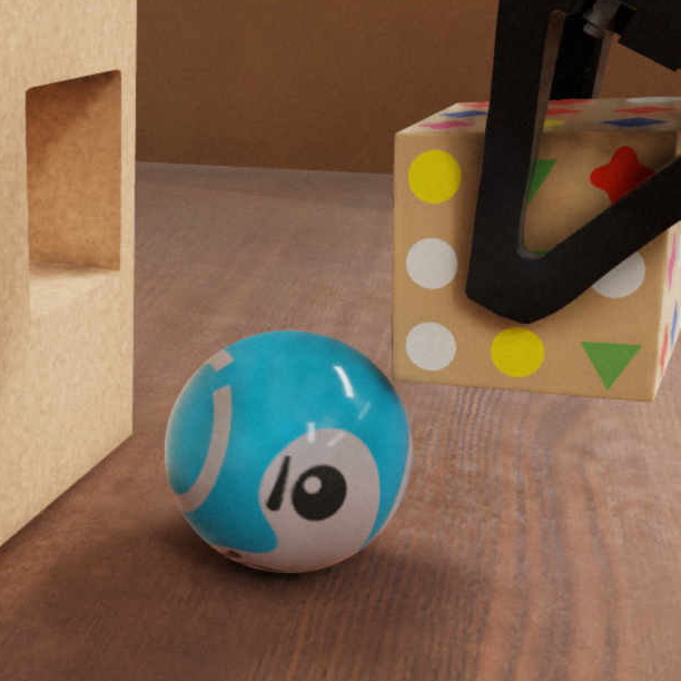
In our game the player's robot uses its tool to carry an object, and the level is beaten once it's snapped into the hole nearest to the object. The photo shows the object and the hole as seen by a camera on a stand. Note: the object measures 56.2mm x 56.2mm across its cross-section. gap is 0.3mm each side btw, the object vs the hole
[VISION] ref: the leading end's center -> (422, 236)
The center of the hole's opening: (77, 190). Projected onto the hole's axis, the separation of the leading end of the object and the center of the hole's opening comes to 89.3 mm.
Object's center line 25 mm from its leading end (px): (531, 238)

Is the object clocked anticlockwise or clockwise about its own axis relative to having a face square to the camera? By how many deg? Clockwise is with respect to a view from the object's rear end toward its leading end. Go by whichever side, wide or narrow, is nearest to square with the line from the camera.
12° anticlockwise
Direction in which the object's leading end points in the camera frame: [-0.88, -0.10, 0.47]

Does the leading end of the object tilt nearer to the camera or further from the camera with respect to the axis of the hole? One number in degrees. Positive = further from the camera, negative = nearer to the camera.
5

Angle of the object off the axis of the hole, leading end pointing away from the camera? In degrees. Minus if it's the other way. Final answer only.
5
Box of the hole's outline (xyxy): [24, 68, 121, 323]
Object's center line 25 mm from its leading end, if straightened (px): (532, 246)

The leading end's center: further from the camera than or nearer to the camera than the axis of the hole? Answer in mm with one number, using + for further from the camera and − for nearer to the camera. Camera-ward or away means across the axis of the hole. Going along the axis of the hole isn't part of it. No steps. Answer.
4

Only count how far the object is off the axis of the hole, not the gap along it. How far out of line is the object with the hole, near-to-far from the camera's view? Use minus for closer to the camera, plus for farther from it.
+4 mm
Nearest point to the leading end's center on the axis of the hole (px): (422, 220)
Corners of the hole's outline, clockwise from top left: (24, 88), (121, 68), (120, 272), (30, 323)
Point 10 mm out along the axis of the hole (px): (112, 193)
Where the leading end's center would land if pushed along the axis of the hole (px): (82, 205)

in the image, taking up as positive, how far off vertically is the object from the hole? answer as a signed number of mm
-4 mm

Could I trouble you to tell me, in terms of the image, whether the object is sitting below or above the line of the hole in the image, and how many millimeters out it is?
Below, 4 mm
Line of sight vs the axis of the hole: 65°
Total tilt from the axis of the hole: 6°
